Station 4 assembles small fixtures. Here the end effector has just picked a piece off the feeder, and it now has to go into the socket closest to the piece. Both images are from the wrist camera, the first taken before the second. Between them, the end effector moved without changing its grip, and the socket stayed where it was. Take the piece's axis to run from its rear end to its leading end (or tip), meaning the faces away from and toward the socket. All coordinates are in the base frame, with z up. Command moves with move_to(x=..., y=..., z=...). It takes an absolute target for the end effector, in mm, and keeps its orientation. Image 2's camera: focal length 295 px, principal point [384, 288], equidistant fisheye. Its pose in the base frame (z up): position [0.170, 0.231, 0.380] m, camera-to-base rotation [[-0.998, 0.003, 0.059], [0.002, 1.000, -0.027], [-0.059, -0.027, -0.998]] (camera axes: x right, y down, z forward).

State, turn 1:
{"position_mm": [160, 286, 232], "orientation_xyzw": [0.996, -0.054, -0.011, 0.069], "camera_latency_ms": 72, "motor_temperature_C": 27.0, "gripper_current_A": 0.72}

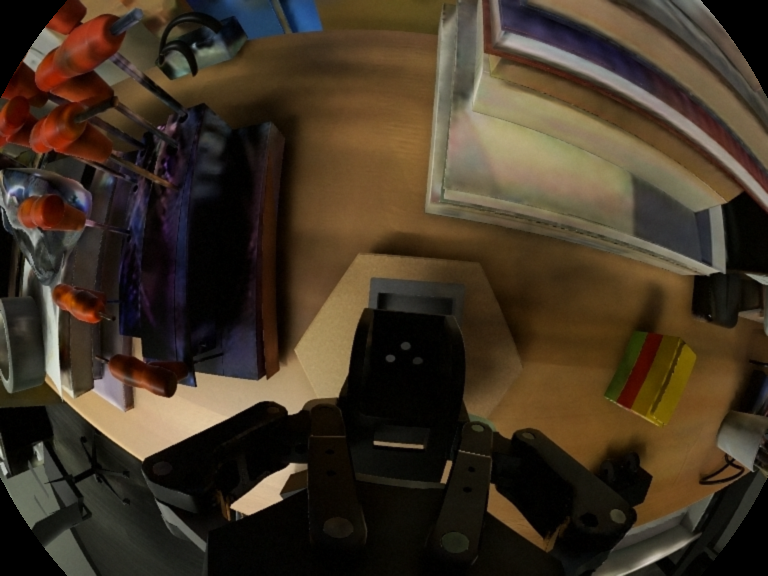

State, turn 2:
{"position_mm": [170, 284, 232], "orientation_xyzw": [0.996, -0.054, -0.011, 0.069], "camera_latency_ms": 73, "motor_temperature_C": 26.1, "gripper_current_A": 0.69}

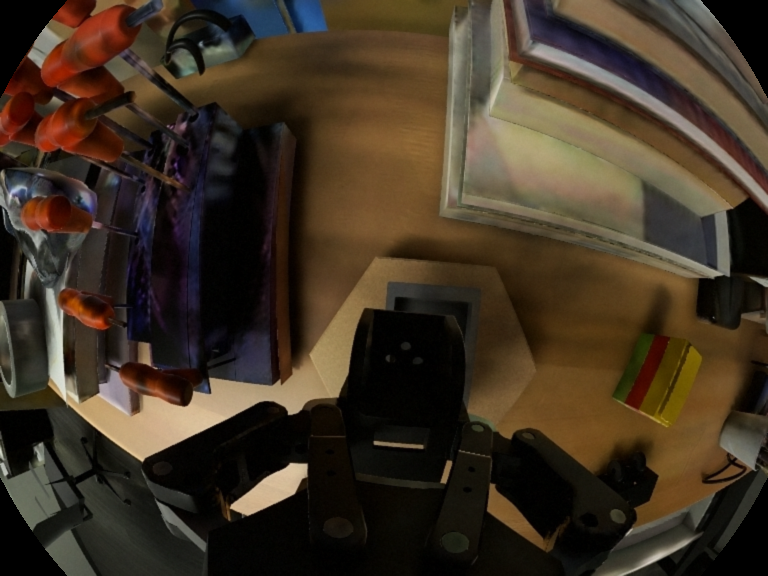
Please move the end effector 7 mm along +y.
move_to(x=170, y=291, z=232)
